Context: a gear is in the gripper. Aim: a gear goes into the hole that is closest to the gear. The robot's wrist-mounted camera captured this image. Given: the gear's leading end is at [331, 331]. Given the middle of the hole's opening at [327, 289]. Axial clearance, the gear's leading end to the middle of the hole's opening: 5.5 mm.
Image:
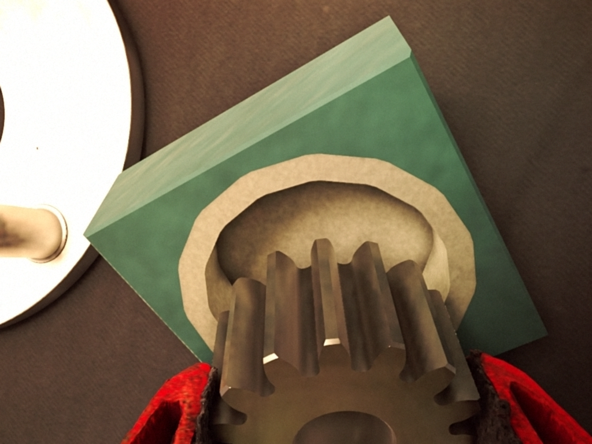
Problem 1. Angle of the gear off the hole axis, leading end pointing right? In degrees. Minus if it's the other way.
-1

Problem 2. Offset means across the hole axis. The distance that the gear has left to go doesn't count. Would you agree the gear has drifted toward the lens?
No

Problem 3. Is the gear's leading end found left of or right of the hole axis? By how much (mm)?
Right, 0.3 mm

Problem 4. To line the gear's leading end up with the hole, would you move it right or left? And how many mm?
Left, 0.3 mm

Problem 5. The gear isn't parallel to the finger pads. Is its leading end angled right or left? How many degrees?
Left, 1°

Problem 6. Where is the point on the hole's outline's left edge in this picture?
[205, 297]

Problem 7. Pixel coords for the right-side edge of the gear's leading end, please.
[445, 322]

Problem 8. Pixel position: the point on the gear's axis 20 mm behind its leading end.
[341, 418]

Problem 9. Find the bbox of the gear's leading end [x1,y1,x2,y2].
[219, 237, 444, 409]

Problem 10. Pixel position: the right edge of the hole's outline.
[450, 280]

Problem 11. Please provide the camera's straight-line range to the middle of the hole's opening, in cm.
11.0 cm

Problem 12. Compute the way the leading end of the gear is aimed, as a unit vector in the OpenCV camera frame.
[-0.02, -0.52, 0.86]

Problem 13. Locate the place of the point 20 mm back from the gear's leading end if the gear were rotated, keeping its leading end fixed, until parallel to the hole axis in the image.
[338, 418]

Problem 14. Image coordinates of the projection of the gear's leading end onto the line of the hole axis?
[328, 307]
